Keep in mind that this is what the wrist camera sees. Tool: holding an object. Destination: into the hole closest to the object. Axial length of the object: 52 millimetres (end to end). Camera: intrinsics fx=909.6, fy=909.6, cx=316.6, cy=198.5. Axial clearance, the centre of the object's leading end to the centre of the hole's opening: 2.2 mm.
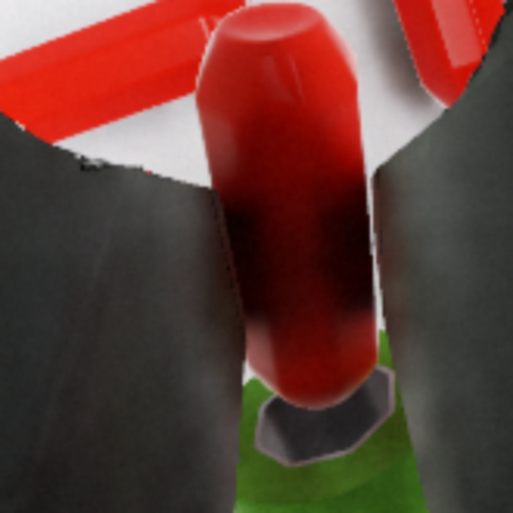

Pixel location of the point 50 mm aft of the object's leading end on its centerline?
[271, 38]

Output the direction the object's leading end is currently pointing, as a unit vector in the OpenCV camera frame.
[0.10, 0.82, 0.57]

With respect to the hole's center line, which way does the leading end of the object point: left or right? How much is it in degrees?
left, 12.0°

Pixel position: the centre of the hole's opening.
[324, 408]

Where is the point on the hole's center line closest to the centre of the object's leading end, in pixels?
[318, 395]

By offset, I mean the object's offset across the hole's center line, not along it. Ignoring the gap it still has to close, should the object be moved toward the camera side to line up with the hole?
Yes

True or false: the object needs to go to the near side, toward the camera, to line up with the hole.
True

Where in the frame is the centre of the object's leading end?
[317, 379]

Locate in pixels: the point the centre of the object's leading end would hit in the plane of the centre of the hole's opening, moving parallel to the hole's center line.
[323, 391]

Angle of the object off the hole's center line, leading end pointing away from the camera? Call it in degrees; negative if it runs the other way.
12.8

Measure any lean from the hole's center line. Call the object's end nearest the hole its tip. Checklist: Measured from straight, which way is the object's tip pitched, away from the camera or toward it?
The tip is pitched 12.8° away from the camera.

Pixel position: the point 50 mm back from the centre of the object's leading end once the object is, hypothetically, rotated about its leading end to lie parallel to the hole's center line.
[160, 40]
